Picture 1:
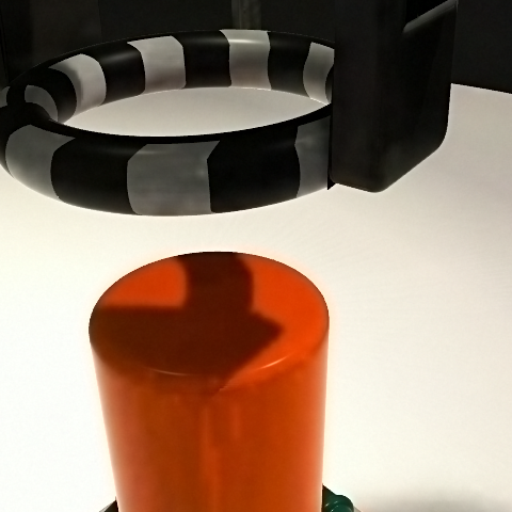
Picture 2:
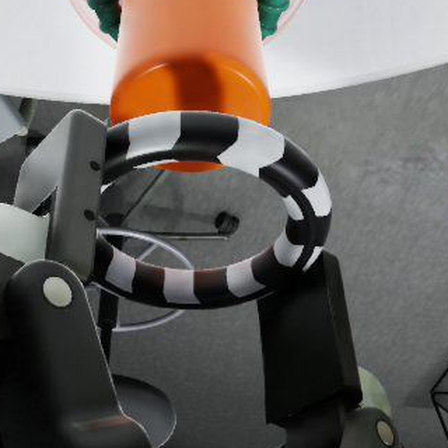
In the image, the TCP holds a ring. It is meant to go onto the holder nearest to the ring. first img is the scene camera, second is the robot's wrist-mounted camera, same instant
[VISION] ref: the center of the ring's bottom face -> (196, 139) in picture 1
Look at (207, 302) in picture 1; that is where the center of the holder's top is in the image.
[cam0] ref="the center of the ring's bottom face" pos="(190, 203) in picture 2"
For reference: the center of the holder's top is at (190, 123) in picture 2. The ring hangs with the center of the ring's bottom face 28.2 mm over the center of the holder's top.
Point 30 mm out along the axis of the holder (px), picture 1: (197, 133)
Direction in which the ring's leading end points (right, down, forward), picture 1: [0.04, 0.87, 0.49]
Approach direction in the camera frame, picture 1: [0.03, 0.87, 0.50]
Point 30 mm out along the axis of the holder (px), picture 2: (190, 216)
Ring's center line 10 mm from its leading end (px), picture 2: (189, 238)
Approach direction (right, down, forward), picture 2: [0.00, -0.76, 0.65]
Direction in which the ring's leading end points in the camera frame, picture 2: [0.01, -0.76, 0.65]
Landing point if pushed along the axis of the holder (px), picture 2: (189, 116)
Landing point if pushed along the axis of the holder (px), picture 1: (206, 295)
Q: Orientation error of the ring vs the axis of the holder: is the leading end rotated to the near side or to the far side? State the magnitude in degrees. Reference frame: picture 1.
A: Near side, 0.3°
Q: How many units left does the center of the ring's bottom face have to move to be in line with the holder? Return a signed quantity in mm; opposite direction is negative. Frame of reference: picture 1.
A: -0.1
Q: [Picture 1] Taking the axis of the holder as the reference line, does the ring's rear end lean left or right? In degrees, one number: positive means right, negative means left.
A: -0.6
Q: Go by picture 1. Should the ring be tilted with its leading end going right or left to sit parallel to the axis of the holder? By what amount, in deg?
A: Left, 0.6°
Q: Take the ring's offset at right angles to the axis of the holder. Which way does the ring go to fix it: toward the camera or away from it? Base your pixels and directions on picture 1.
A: Toward the camera, 2.2 mm.
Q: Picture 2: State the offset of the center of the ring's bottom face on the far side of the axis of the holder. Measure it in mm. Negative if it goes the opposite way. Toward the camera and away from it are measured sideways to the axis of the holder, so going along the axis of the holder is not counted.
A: -2.2
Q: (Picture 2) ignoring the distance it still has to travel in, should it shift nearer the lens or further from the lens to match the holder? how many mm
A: further from the lens, 2.2 mm
